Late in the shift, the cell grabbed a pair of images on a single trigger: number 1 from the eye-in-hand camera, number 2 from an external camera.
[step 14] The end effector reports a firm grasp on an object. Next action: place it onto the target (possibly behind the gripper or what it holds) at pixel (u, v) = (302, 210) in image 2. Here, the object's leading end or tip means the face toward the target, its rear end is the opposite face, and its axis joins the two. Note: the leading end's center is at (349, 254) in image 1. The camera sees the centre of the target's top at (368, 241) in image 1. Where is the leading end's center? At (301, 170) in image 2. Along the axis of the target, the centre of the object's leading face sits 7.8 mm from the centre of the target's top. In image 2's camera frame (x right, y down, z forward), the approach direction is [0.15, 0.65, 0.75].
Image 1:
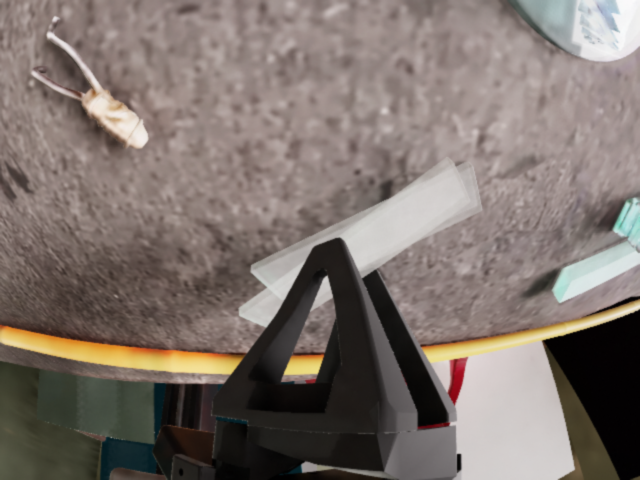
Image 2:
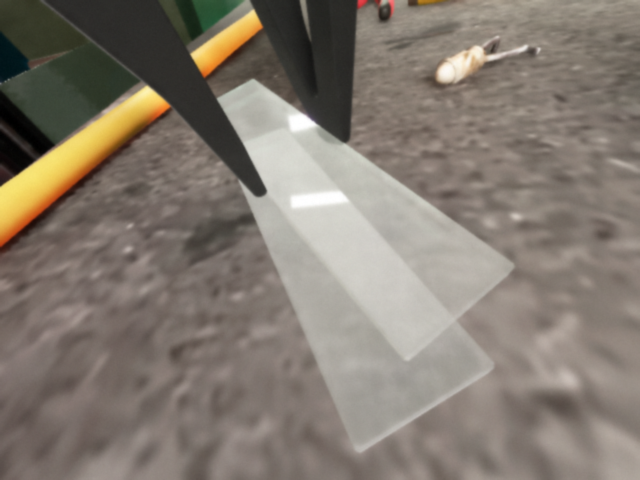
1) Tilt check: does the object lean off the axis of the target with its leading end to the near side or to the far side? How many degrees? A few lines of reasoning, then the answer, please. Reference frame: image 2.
If it were straight, the object would be seen about 57° from end-on
It's seen about 50° from end-on
Its rear end leans 57 - 50 = 7° to the near side, so its leading end points to the far side
=> Far side, 7°
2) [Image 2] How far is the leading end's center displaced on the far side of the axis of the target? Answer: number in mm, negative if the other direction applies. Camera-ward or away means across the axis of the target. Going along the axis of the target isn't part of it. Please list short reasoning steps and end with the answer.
Image 2: leading end at (301, 170), target at (302, 210)
Image 1: leading end at (349, 254), target at (368, 241)
Let g be the gap along the axis, d the offset away from image 2's camera, and s the offset to the right in image 2
s ≈ 2.9 mm
In image 2 it looks 12.4 mm out along the axis: 0.75 g + 0.66 d - 0.02 s = 12.4
In image 1 it looks -9.8 mm across the axis (right is positive): -1.0 d + 0.04 s = -9.8
Solving: g = 7.9 mm, d = 9.9 mm
=> 9.9
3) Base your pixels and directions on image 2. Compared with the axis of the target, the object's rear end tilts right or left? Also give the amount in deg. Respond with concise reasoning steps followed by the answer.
Leading end at (301, 170)
10 mm back along its center line: (292, 144)
If it were straight, that would be at (294, 140)
The difference has a component of 2.4 px left
At about 3.47 px/mm, that's 2.4 / 3.47 = 0.7 mm
Its rear end leans asin(0.7 / 10) = 4° that way, so its leading end points right
=> Left, 4°
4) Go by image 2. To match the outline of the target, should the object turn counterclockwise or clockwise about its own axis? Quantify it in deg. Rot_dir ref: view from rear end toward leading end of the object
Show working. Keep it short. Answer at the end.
Across its leading end, its midline runs from (264, 193) to (336, 147)
Matched to the target, that would run from (262, 189) to (340, 151)
So it's rolled about 9° counterclockwise
=> Clockwise, 9°
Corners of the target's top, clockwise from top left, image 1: (248, 271), (473, 164), (483, 211), (281, 301)
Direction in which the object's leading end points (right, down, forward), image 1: [-0.24, -0.67, 0.70]
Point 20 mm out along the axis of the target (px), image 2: (287, 153)
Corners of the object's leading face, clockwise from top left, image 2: (202, 119), (258, 89), (507, 275), (406, 363)
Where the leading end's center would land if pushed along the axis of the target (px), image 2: (306, 189)
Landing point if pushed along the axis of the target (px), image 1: (346, 243)
